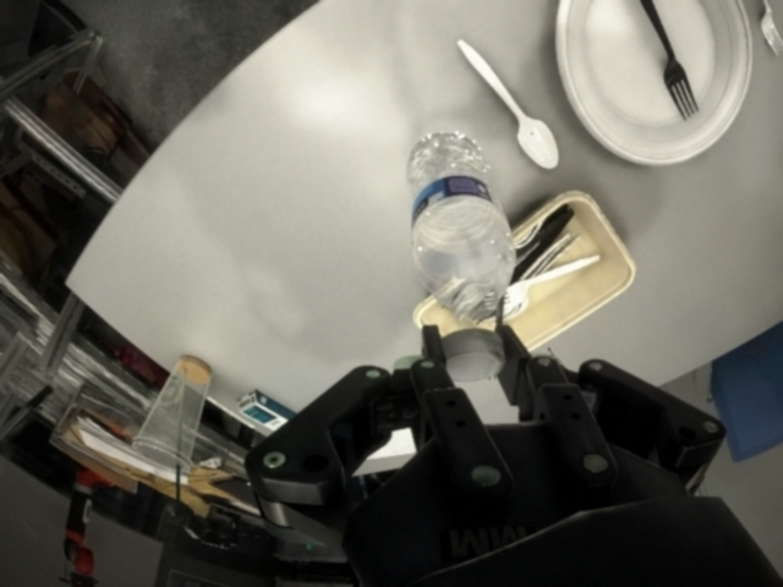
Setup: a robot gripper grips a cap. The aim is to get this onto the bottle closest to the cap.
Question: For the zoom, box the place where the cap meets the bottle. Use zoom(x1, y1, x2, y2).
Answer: zoom(370, 280, 530, 440)
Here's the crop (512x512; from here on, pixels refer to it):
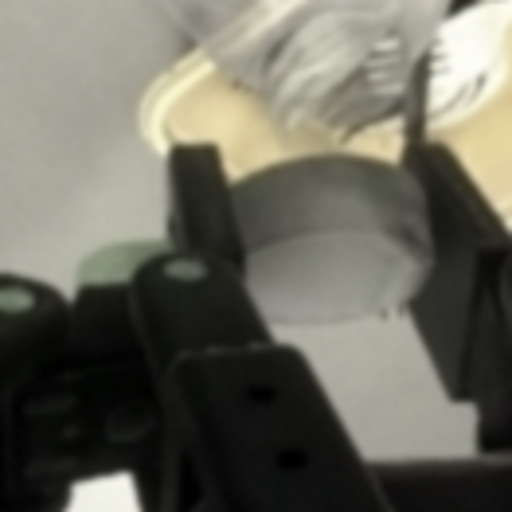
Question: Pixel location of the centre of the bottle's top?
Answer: x=343, y=113
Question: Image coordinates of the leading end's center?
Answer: x=317, y=206
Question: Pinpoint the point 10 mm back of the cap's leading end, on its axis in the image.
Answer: x=324, y=271
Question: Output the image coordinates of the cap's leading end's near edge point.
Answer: x=306, y=152
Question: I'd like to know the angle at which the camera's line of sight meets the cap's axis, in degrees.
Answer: 62°
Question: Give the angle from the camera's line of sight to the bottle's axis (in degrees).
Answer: 46°
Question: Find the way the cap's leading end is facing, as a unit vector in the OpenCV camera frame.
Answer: [0.01, -0.80, 0.60]
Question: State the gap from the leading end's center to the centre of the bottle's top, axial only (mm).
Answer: 23 mm
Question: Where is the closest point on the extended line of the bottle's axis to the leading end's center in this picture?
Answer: x=363, y=227
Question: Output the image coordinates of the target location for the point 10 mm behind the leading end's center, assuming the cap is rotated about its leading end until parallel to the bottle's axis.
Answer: x=325, y=264
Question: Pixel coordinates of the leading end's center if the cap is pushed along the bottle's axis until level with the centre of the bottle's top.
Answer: x=300, y=91
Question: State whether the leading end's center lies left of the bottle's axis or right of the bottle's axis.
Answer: left
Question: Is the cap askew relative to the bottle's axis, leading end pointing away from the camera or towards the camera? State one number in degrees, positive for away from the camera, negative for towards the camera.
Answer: -11
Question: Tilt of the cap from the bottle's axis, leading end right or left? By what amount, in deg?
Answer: right, 2°
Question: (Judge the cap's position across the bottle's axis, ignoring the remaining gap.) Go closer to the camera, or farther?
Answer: Farther.
